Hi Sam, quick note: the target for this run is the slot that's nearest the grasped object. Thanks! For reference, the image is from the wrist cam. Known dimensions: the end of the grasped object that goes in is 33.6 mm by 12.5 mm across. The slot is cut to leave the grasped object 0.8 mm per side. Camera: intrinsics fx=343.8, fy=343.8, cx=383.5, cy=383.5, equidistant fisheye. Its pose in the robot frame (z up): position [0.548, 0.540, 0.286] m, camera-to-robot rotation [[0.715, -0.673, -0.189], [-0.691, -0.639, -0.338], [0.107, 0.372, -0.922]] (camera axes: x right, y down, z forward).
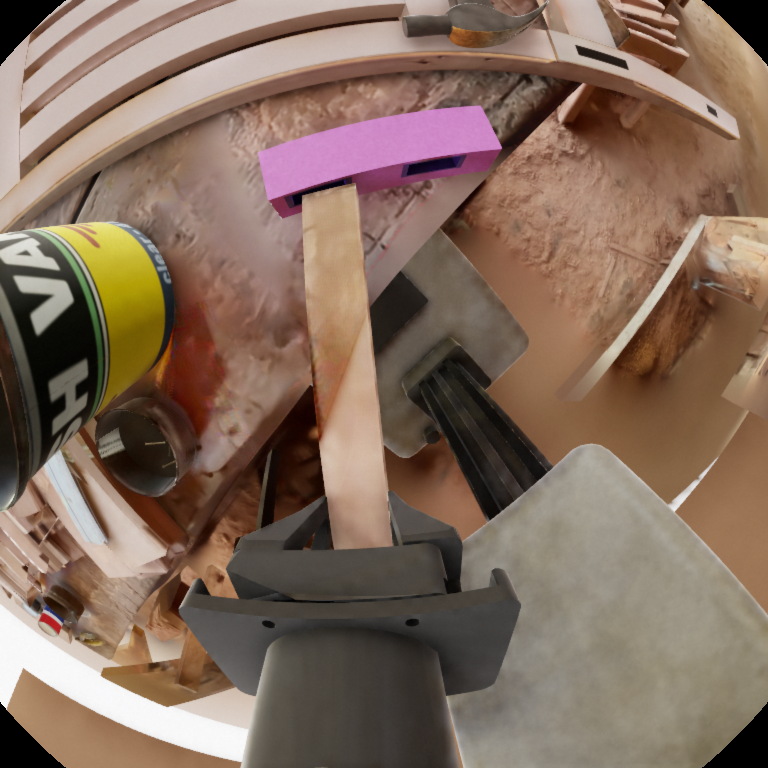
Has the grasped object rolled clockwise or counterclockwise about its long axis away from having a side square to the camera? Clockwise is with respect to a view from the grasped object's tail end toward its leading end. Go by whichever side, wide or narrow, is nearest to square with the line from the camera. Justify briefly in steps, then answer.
Across its leading end, its midline runs from [304, 198] to [356, 188]
Square to the camera, that would run from [303, 195] to [357, 191]
So it's rolled about 12° counterclockwise
=> Counterclockwise
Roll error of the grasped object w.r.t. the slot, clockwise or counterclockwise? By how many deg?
6 degrees counterclockwise
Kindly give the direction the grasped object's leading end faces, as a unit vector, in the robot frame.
[0.58, 0.70, -0.42]
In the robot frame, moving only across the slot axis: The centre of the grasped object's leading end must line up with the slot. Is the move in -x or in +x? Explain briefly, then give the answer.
Move right ≈ -6.5 mm, along [0.87, -0.49, -0.01]
Move away from the camera ≈ 1.0 mm, along [-0.16, -0.26, -0.95]
x: -6.5 × 0.87 + 1.0 × -0.16 = -5.8 mm
=> -x
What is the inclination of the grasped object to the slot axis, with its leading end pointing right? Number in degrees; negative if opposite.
10
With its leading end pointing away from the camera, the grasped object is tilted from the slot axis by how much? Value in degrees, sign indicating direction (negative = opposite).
8
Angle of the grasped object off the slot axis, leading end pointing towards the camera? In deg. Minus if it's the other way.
-8
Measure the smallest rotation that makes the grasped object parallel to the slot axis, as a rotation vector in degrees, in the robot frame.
[8, -1, 9]
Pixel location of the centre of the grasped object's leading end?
[330, 193]
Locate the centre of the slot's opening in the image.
[319, 192]
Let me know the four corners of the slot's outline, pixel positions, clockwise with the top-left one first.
[289, 196], [345, 179], [347, 189], [294, 205]
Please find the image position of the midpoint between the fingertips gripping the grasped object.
[359, 502]
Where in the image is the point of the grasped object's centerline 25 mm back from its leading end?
[332, 226]
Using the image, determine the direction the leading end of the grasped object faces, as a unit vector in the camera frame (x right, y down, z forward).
[-0.11, -0.99, 0.05]
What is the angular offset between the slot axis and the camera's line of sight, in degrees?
62
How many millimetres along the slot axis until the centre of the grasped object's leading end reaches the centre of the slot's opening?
3.2 mm
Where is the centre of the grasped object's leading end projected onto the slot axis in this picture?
[320, 196]
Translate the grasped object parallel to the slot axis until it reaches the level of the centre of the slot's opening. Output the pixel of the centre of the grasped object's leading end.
[328, 189]
